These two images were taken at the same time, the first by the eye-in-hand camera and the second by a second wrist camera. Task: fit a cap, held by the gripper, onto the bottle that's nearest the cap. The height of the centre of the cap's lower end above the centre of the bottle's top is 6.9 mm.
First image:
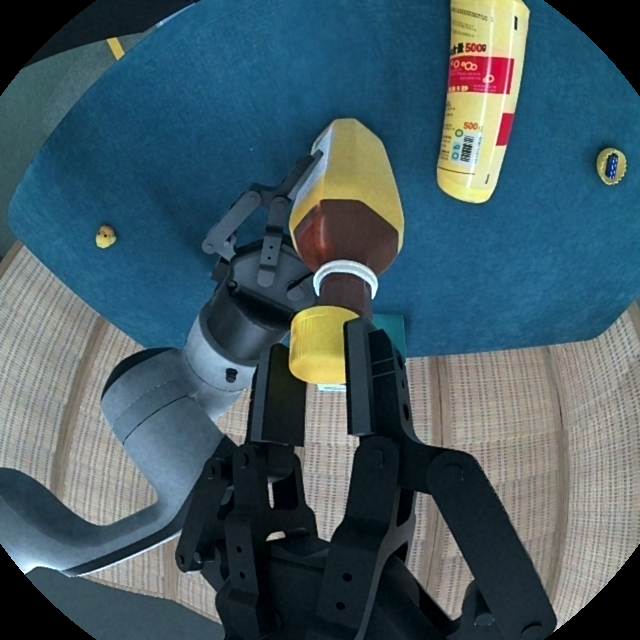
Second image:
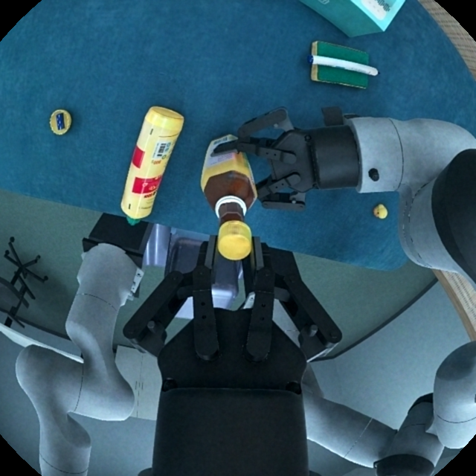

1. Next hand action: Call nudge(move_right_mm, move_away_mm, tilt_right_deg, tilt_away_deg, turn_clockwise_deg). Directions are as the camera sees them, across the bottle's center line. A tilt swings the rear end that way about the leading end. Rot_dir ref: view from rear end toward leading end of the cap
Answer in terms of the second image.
nudge(-1.7, -8.1, 5, 2, 0)
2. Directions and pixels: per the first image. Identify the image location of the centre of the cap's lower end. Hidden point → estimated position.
x=328, y=326
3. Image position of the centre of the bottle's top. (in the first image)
x=343, y=320
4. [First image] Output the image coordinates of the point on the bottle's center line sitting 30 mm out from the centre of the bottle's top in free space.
x=339, y=387
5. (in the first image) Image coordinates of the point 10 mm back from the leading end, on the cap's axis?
x=328, y=348
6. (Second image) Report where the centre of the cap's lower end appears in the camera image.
x=234, y=233
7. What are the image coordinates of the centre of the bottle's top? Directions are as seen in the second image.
x=231, y=222
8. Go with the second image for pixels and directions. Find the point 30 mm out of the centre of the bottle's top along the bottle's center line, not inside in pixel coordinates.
x=233, y=245
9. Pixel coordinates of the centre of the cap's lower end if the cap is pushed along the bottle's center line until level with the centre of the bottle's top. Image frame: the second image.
x=234, y=228
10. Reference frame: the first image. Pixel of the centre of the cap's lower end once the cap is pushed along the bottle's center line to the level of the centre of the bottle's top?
x=329, y=312
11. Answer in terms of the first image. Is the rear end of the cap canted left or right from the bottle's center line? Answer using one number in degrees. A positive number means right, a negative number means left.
+5
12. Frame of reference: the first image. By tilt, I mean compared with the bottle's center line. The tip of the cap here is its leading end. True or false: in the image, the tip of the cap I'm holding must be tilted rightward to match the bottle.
True
